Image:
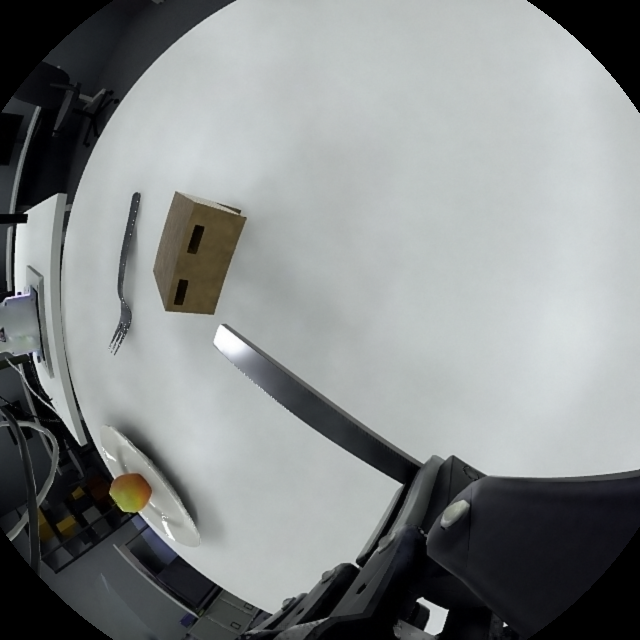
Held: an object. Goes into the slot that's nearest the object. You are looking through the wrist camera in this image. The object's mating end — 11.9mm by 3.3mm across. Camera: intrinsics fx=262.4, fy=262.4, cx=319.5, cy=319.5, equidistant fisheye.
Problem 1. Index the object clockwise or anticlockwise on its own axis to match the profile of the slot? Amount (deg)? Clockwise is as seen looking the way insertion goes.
anticlockwise, 3.9°
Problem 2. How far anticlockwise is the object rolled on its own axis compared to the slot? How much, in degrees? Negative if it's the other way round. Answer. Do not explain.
-3.9
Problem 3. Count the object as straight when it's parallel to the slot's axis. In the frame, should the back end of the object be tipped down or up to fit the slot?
up
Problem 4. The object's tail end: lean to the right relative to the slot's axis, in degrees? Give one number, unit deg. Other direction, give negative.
16.6
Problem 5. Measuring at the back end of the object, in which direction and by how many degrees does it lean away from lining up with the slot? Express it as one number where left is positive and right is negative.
-16.6°
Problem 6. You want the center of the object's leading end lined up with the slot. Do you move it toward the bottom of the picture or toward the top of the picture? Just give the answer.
up
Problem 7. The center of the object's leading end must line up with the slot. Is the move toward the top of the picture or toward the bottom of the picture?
up
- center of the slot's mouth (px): (181, 292)
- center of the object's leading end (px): (218, 333)
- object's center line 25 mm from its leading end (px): (263, 370)
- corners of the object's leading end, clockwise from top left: (220, 323), (225, 322), (217, 343), (212, 344)
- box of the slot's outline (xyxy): [173, 279, 189, 305]
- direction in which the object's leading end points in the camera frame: [-0.81, -0.51, 0.31]
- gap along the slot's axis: 34.8 mm
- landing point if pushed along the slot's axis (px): (195, 295)
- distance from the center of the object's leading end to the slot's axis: 8.2 mm
